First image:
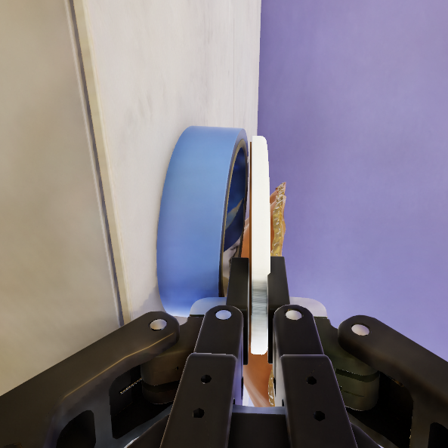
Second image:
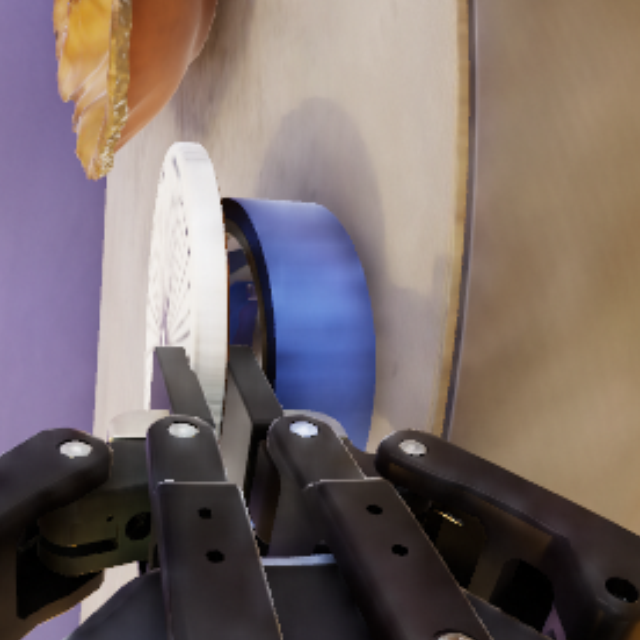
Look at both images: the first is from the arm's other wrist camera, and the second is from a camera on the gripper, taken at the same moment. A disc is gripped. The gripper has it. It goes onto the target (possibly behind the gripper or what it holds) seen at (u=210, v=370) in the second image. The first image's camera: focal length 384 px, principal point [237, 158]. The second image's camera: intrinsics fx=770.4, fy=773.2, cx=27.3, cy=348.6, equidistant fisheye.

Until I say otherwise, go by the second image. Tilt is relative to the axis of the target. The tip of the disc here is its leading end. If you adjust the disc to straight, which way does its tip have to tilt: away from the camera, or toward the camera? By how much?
Away from the camera, 7 degrees
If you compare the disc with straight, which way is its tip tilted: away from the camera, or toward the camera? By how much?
Toward the camera, 7 degrees
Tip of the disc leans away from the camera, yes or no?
No
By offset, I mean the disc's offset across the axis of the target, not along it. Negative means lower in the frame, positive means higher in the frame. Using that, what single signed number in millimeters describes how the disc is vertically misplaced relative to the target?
+8 mm
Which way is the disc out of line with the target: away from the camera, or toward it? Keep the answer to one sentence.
It is out of line toward the camera.
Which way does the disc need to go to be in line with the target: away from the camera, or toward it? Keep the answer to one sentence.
It needs to go away from the camera.
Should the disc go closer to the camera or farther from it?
Farther
